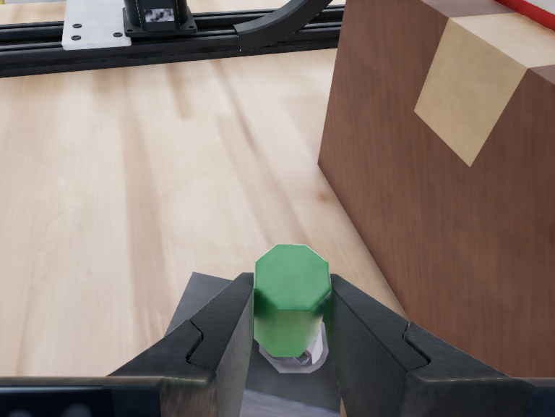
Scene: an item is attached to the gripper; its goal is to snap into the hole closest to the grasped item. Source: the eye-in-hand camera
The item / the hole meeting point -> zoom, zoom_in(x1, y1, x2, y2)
zoom_in(160, 217, 360, 417)
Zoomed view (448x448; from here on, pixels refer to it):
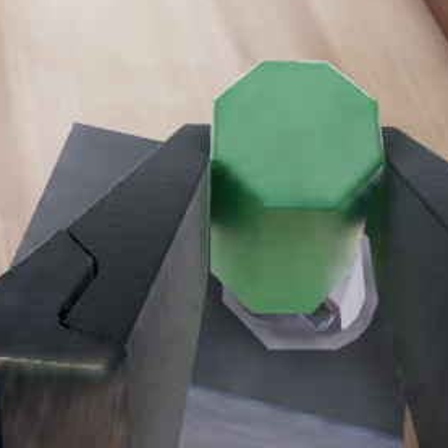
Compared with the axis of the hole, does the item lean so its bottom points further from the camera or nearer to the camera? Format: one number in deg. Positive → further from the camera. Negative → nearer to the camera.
1
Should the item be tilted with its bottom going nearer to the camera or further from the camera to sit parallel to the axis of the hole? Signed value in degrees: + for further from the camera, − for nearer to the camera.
-1
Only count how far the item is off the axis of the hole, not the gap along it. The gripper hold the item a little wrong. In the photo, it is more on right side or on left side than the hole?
Left side
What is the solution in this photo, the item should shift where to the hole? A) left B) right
B
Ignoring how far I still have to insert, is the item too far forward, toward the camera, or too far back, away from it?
It's too far forward.
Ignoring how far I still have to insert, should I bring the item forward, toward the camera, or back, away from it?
I should bring it back.
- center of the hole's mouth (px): (299, 269)
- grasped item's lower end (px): (273, 281)
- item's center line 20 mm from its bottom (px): (282, 227)
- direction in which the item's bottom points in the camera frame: [-0.05, 0.66, 0.75]
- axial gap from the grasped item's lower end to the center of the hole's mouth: 1 mm
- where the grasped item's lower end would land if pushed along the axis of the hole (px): (273, 283)
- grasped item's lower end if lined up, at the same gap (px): (299, 268)
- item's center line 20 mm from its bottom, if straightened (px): (282, 224)
